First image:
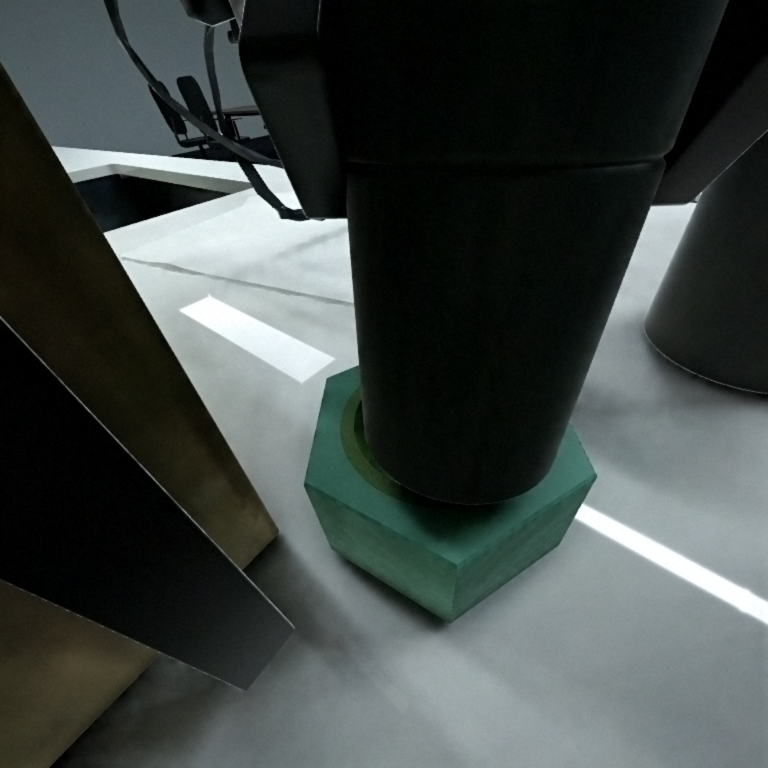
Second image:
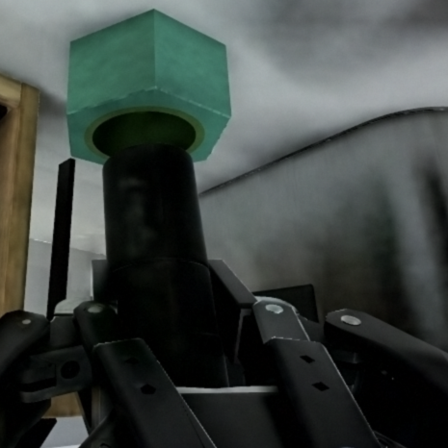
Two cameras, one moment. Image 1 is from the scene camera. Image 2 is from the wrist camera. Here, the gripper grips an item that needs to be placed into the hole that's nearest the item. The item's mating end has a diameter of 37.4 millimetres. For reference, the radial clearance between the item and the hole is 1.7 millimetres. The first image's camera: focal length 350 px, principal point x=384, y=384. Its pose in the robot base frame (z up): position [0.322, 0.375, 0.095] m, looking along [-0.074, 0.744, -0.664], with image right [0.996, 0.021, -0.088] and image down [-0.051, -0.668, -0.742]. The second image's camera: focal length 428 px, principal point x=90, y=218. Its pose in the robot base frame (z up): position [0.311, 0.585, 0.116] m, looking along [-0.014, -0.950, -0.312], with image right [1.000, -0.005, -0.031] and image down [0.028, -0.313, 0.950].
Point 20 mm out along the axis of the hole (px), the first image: x=439, y=349
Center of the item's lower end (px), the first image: x=456, y=427
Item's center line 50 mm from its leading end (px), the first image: x=495, y=121
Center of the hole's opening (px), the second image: x=143, y=139
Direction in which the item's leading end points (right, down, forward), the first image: [0.03, 0.81, 0.58]
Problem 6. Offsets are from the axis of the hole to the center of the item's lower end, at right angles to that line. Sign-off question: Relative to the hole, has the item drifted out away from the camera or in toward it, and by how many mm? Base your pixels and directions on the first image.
In toward the camera, 10 mm
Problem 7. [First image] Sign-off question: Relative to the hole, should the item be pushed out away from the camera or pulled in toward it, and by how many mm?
Out away from the camera, 10 mm
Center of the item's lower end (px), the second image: x=147, y=167
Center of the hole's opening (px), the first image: x=438, y=416
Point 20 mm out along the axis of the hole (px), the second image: x=143, y=185
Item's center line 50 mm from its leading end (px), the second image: x=158, y=284
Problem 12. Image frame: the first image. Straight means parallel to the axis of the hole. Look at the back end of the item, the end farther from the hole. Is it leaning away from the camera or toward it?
Away
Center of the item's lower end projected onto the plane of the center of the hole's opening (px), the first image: x=454, y=450
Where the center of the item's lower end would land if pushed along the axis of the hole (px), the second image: x=146, y=151
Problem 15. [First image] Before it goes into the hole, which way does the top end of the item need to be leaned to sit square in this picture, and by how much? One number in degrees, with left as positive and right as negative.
2.5°
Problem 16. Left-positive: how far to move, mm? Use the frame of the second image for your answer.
1 mm
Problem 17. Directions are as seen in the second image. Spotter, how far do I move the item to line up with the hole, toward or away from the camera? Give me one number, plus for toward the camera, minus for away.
+10 mm
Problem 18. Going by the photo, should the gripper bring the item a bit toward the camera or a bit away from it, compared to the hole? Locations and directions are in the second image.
A bit toward the camera, 10 mm.
